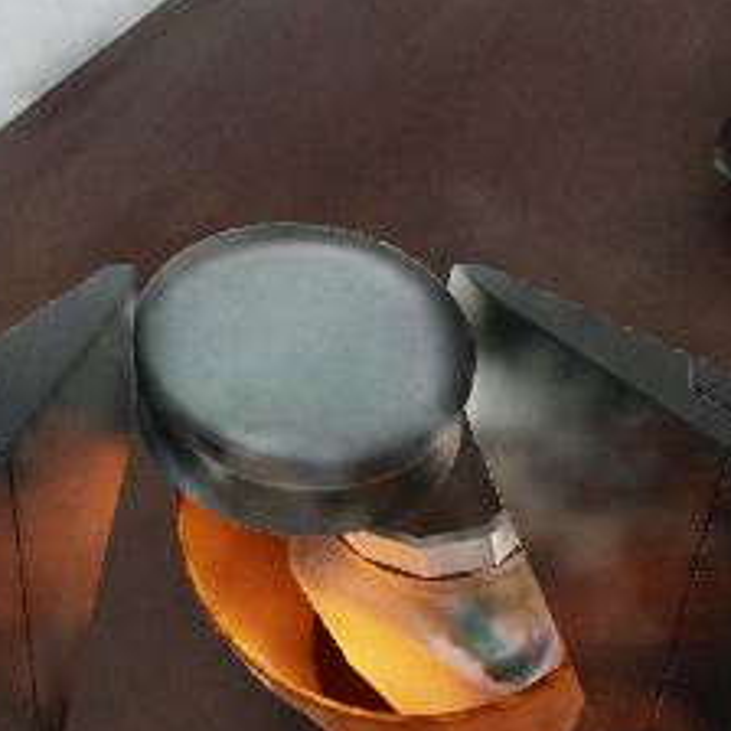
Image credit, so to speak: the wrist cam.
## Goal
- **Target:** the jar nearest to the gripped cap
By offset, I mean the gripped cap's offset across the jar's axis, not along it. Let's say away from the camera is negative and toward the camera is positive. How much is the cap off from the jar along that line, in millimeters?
+1.9 mm
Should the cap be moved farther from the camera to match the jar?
Yes
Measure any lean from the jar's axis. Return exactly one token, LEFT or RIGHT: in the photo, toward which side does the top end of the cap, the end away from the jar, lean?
RIGHT
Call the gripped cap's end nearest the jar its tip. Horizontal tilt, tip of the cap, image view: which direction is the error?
Left
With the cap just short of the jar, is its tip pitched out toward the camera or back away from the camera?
Out toward the camera
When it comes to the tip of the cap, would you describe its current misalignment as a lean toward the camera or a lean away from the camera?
Toward
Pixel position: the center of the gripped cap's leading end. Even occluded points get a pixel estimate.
[295, 393]
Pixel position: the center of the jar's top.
[420, 425]
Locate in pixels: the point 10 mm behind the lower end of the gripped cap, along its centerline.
[300, 337]
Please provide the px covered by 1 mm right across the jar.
7.0
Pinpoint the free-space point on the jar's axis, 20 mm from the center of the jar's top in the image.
[403, 342]
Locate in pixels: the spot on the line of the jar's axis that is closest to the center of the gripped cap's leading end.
[405, 351]
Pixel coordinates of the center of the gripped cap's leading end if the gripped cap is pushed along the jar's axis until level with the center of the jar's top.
[321, 462]
